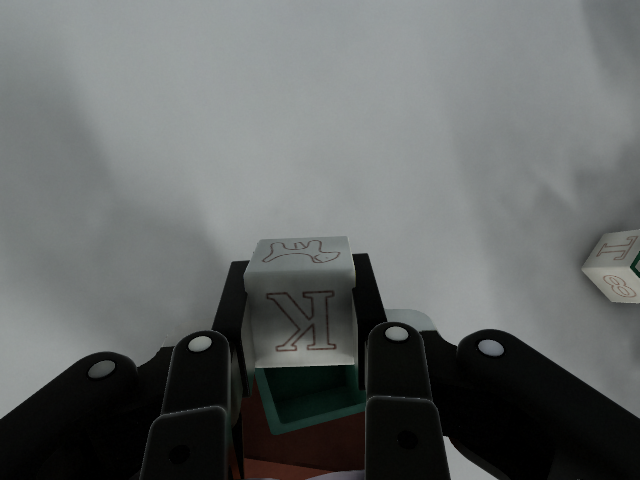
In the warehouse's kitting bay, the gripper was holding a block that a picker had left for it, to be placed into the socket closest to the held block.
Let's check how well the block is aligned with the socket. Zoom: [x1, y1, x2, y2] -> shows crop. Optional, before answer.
[170, 200, 440, 470]
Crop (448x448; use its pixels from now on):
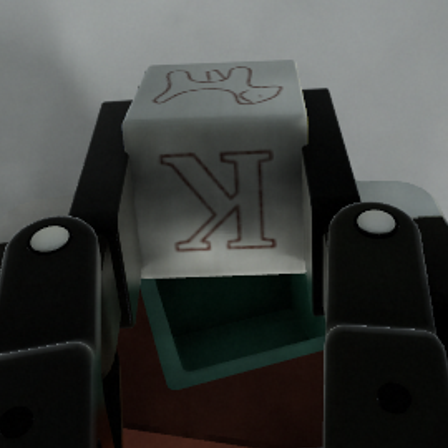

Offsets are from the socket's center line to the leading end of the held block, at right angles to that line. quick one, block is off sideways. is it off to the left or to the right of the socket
to the left

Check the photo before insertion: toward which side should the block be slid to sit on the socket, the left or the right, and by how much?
The right, 2.5 mm

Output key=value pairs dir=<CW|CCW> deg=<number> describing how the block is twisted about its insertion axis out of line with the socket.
dir=CW deg=18

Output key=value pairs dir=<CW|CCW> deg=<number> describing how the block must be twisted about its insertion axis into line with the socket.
dir=CCW deg=18

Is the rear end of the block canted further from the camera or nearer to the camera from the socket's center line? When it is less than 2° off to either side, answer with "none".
none

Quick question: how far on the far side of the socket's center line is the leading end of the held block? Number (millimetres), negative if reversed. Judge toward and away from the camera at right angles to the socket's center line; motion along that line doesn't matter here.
2.5

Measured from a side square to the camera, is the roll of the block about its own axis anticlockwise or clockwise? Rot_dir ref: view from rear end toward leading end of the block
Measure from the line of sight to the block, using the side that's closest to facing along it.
Clockwise

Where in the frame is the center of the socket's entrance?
(243, 298)

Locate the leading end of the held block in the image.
(226, 231)

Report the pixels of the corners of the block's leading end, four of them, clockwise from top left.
(159, 196), (299, 191), (311, 276), (137, 282)

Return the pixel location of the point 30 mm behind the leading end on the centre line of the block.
(218, 87)

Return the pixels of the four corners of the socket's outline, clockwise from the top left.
(152, 271), (289, 240), (348, 329), (183, 373)

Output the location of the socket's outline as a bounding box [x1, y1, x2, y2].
[152, 240, 348, 373]

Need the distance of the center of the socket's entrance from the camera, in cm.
14.4 cm

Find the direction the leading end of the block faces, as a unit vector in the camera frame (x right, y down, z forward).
[0.04, 0.95, 0.32]

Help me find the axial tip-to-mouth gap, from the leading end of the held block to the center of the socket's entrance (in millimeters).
13.7 mm

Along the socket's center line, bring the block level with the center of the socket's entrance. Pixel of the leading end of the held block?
(230, 290)

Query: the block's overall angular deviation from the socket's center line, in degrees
1°
